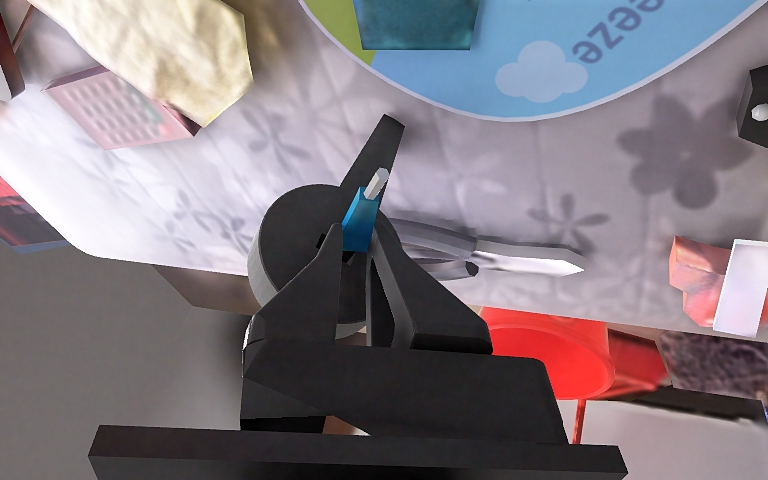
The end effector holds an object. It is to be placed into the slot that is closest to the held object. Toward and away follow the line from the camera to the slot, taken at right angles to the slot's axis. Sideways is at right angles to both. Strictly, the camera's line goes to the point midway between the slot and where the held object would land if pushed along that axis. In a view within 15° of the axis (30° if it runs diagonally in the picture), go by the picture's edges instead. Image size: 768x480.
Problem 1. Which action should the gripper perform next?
Tilt the object's tail end 8 degrees to the right and 9 degrees further from the camera, pivoting on its leading end. Roll it 17 degrees clockwise, as seen from its tail end. Move the object 0.0038 m to the left and 0.0010 m further from the camera. Then push it straight in.
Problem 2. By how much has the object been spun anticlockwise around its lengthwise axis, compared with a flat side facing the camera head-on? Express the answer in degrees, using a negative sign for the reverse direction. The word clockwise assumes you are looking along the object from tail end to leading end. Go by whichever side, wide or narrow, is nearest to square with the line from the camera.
14
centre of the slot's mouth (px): [336, 249]
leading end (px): [351, 246]
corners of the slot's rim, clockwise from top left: [322, 233], [356, 251], [350, 265], [315, 246]
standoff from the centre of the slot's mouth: 0.0099 m
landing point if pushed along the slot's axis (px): [342, 256]
